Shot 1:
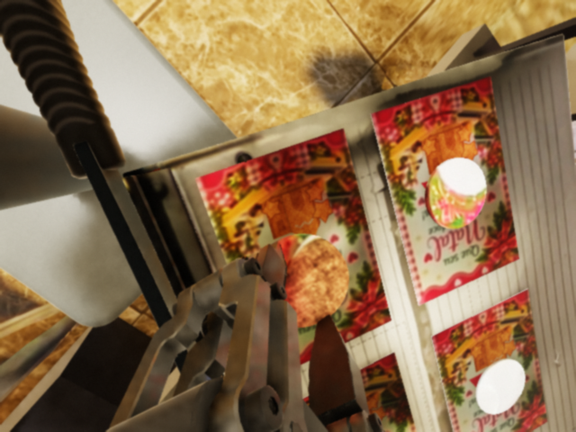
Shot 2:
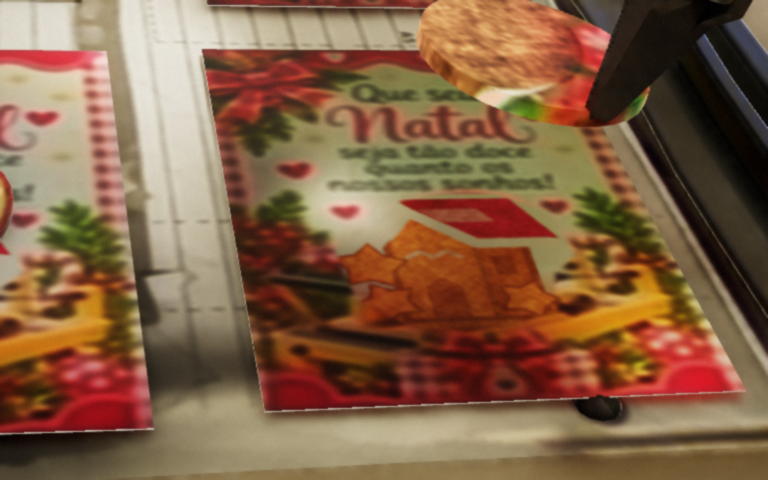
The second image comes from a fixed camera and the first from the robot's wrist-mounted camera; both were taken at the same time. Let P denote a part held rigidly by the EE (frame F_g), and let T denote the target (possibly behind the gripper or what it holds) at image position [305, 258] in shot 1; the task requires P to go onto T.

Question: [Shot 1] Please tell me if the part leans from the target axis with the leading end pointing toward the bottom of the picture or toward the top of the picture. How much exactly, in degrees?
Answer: up, 2.6 degrees

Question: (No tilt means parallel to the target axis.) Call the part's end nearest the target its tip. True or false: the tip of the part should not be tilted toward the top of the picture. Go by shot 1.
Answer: True

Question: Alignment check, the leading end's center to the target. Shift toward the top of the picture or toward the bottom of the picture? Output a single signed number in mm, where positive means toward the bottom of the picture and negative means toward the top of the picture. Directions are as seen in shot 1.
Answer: 0

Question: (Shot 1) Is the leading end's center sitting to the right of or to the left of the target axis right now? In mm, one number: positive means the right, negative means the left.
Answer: -16

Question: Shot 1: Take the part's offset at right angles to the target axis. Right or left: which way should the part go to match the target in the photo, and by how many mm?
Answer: Right, 16 mm

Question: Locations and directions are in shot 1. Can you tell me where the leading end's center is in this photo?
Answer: [300, 280]

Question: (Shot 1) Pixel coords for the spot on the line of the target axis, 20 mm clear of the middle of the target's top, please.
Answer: [315, 267]

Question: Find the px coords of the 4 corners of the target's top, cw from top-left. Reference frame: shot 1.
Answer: [193, 175], [344, 128], [392, 322], [269, 380]

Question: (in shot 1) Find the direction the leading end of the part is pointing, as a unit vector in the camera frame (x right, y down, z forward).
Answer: [-0.13, -0.20, 0.97]

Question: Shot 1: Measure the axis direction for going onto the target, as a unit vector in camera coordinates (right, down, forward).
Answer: [-0.26, -0.15, 0.95]

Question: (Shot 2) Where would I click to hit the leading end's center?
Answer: [530, 65]

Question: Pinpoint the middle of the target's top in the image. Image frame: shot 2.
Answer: [439, 198]

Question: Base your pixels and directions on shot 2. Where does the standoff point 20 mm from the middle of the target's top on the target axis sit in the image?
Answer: [451, 125]

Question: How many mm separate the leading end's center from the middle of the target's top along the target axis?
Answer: 38 mm

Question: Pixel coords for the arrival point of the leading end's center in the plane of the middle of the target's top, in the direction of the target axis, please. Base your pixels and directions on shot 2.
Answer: [504, 208]

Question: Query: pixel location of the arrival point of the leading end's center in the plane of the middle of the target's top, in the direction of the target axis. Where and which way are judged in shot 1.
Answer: [283, 260]

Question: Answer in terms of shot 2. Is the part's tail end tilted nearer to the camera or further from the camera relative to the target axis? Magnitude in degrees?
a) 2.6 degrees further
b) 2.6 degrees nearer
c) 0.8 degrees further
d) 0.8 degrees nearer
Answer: a

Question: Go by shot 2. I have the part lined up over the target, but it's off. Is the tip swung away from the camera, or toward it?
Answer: Toward the camera.
